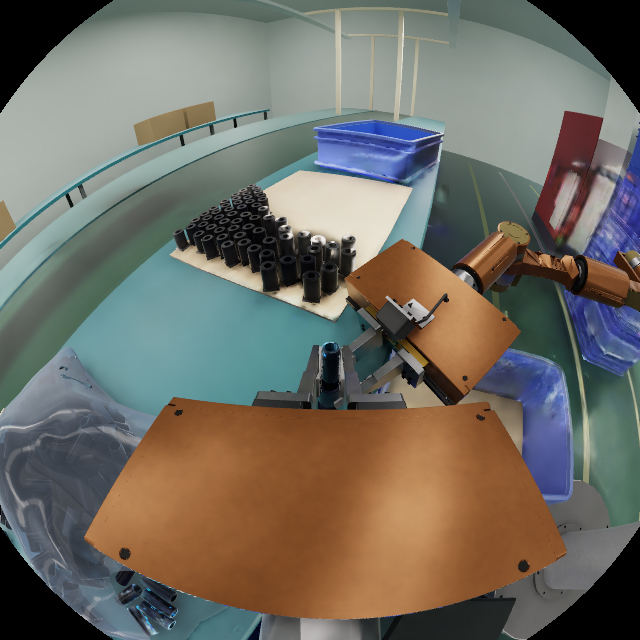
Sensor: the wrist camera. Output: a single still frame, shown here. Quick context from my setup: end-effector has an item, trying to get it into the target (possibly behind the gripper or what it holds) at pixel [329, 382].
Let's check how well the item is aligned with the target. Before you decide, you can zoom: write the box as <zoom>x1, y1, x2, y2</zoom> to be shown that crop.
<zoom>290, 320, 390, 420</zoom>
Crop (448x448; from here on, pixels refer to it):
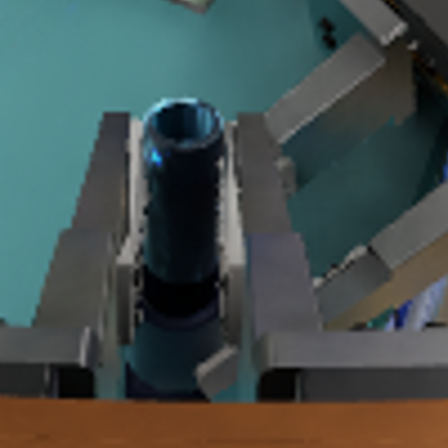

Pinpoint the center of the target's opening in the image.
(178, 281)

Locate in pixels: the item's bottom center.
(182, 258)

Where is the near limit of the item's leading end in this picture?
(180, 286)

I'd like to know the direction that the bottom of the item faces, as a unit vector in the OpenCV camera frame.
[0.02, 0.82, 0.57]

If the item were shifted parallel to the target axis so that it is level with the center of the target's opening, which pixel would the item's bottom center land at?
(181, 281)

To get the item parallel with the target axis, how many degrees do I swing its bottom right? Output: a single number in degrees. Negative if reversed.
-1

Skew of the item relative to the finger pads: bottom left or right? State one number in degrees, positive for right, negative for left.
0

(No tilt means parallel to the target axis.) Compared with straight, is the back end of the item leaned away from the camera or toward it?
Away from the camera
